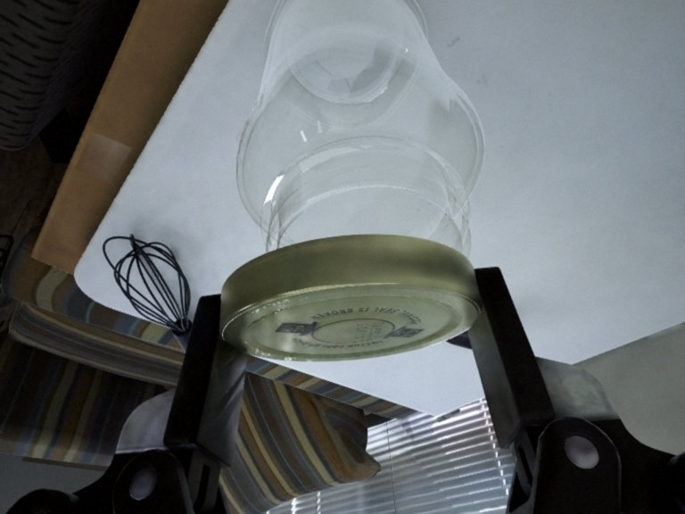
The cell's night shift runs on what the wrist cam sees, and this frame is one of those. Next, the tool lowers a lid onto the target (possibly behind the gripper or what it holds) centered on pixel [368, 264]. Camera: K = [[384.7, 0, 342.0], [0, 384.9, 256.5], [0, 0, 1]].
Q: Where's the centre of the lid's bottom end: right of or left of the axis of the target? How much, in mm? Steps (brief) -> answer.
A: Leading end at [348, 295], target at [368, 264]
Gap along the axis ≈ 10.3 mm
Pushed straight on, it lands at [346, 266]
Its miss has a component of 22.1 px left
Scale that way ≈ 3.47 px/mm
Offset = 22.1 / 3.47 = 6.4 mm
Final answer: left, 6.4 mm

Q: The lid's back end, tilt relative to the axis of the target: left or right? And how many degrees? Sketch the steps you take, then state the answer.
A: Leading end at [348, 295]
10 mm back along its center line: [352, 331]
If it were straight, that would be at [350, 327]
The difference has a component of 0.6 px right
At about 3.91 px/mm, that's 0.6 / 3.91 = 0.2 mm
Its back end leans asin(0.2 / 10) = 1° that way, so its leading end points left
Final answer: right, 1°

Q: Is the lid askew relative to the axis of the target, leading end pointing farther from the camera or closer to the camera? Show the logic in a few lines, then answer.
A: If it were straight, the lid would be seen about 54° from end-on
It's seen about 69° from end-on
Its back end leans 69 - 54 = 15° farther from the camera, so its leading end points closer to the camera
Final answer: closer

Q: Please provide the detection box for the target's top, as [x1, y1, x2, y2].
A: [265, 182, 472, 320]

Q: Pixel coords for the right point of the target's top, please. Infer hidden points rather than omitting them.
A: [472, 255]

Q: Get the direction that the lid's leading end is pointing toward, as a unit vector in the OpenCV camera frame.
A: [-0.08, -0.89, 0.45]

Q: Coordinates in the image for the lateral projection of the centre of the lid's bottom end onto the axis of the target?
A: [372, 293]
